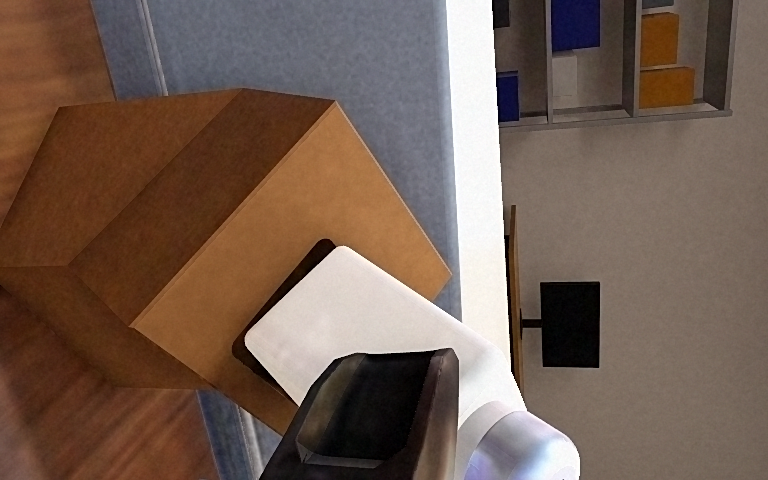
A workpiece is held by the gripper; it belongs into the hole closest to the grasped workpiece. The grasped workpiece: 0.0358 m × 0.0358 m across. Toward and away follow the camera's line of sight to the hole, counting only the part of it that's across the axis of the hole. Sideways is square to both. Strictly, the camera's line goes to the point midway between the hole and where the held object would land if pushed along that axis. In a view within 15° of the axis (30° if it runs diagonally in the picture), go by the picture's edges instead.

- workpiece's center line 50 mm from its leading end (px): (453, 424)
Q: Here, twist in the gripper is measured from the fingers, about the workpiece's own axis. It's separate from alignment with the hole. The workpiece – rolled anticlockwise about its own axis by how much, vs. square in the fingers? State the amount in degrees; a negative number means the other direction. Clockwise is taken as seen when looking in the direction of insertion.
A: -4
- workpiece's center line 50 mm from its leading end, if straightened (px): (459, 411)
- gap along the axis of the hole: 1.0 mm
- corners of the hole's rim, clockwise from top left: (324, 232), (391, 312), (311, 418), (225, 350)
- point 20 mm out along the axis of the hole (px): (364, 358)
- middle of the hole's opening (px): (317, 329)
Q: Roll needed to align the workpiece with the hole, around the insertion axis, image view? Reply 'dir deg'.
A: ccw 6
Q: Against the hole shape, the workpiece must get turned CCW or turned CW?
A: CCW
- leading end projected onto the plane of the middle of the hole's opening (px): (318, 326)
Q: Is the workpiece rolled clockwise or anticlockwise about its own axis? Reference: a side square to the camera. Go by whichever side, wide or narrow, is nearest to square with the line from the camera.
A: clockwise
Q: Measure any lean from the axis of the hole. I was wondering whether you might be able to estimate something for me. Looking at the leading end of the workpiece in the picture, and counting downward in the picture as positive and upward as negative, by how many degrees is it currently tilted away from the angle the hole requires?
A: -3°
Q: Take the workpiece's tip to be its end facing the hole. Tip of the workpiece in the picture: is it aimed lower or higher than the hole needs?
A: higher
